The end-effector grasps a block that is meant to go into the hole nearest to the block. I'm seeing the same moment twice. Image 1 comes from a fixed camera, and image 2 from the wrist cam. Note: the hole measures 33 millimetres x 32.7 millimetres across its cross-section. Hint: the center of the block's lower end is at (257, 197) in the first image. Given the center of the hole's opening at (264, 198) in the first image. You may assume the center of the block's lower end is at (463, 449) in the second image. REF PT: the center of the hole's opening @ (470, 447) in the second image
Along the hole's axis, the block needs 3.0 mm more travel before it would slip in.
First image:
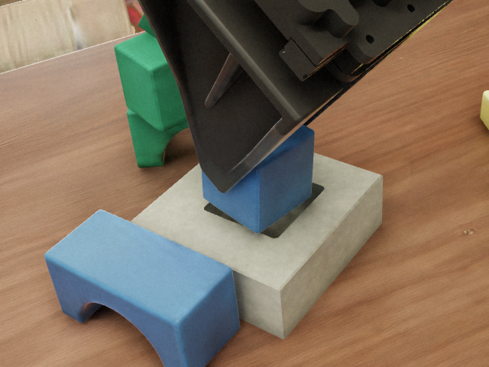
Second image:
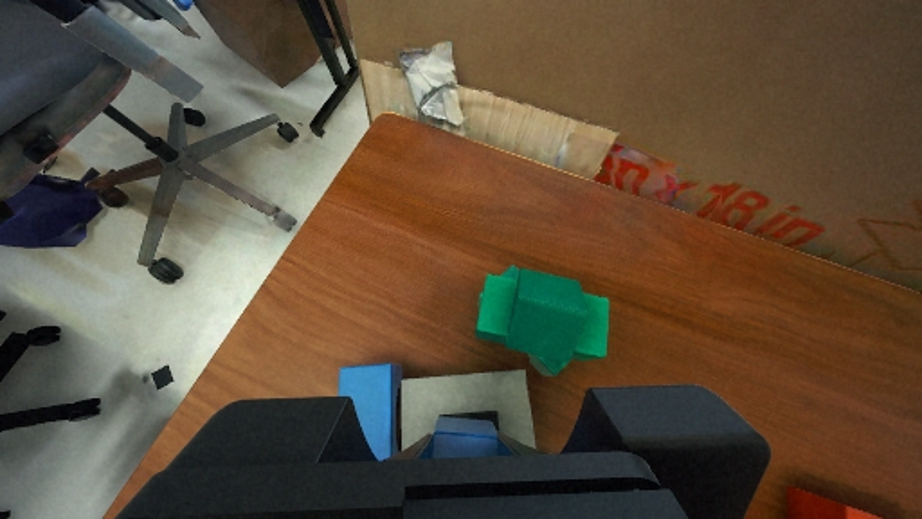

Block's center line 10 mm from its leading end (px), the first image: (257, 175)
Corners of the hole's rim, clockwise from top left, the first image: (201, 209), (254, 161), (326, 187), (276, 239)
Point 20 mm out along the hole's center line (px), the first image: (260, 154)
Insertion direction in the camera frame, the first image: [0.09, 0.79, 0.61]
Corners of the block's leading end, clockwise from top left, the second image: (437, 415), (492, 420), (489, 484), (431, 479)
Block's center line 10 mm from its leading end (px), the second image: (463, 456)
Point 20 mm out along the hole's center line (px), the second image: (471, 458)
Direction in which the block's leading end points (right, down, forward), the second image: [-0.01, 0.27, 0.96]
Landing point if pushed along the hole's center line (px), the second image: (463, 447)
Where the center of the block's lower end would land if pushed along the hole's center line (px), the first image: (257, 203)
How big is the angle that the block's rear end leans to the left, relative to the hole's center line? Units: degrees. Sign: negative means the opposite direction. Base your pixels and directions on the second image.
-2
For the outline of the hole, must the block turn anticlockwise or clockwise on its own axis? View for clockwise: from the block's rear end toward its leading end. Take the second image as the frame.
Anticlockwise
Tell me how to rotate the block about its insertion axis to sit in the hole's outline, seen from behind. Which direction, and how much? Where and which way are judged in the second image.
Counterclockwise, 9 degrees
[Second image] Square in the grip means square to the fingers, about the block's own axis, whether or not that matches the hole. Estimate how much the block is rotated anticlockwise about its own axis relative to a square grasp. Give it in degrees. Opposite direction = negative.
-6
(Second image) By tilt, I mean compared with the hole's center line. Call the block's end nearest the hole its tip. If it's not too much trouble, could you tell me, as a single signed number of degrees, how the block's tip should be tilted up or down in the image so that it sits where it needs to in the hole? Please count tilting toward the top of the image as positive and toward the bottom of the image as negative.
-5°
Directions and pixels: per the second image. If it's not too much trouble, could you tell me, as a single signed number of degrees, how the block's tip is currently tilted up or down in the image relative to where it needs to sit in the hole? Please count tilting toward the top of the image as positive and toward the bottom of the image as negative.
+5°
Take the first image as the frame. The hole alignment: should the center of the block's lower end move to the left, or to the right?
Right
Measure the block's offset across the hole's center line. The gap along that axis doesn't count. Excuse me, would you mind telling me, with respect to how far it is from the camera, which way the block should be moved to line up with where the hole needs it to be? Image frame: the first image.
Farther from the camera
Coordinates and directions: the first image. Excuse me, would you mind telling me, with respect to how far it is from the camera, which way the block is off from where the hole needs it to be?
Too near the camera
